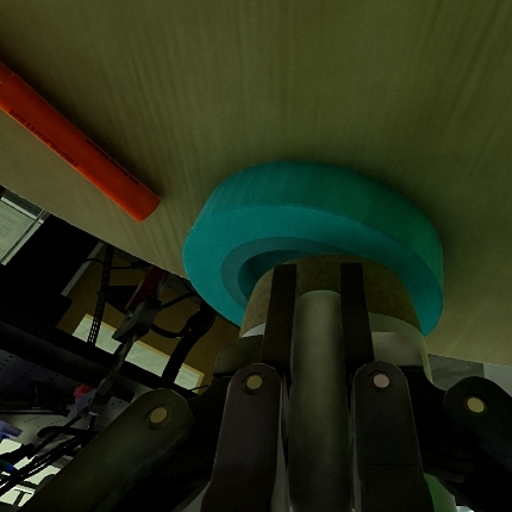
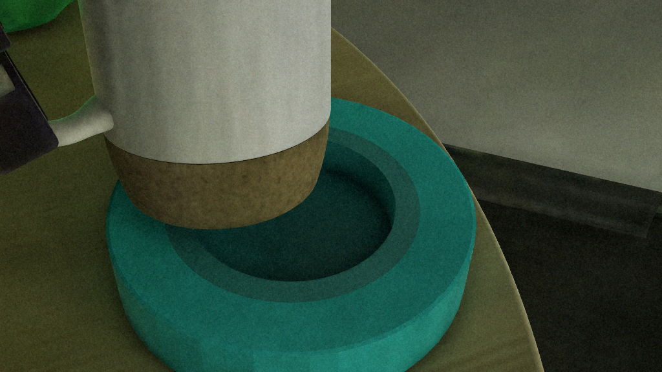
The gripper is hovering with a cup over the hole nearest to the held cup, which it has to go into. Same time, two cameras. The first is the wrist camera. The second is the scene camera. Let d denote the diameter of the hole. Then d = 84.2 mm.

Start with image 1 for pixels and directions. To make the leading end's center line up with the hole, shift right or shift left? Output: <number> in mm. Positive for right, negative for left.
-10.3
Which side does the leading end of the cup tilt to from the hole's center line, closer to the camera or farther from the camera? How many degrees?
3 degrees closer
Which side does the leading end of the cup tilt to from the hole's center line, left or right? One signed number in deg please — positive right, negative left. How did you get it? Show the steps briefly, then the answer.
Leading end at [328, 292]
50 mm back along its center line: [332, 393]
If it were straight, that would be at [306, 388]
The difference has a component of 26.4 px right
At about 2.3 px/mm, that's 26.4 / 2.3 = 11.5 mm
Its tail end leans asin(11.5 / 50) = 13° that way, so its leading end points left
Answer: -13
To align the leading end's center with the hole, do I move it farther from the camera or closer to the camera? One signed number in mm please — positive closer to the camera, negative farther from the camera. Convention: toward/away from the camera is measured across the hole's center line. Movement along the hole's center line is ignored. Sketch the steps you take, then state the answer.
Image 1: leading end at [328, 292], hole at [308, 296]
Image 2: leading end at [223, 181], hole at [292, 202]
Let g be the gap along the axis, d the offset away from image 1's camera, and s the offset to the right in image 1
s ≈ 10.3 mm
In image 1 it looks -4.9 mm out along the axis: 0.86 g + 0.51 d - 0.01 s = -4.9
In image 2 it looks -27.6 mm across the axis (right is positive): 0.96 d - 0.29 s = -27.6
Solving: g = 9.6 mm, d = -25.6 mm
Answer: -25.6
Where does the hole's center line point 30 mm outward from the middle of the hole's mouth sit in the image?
[295, 344]
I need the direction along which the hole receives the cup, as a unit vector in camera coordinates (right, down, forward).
[0.19, -0.73, 0.65]
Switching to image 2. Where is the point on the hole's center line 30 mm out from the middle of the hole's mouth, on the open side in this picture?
[292, 145]
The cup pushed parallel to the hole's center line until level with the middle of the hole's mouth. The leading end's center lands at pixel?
[225, 199]
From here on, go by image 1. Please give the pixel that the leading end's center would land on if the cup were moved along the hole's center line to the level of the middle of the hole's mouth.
[332, 276]
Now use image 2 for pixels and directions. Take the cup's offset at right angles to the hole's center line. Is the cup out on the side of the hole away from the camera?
Yes
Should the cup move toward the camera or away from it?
toward
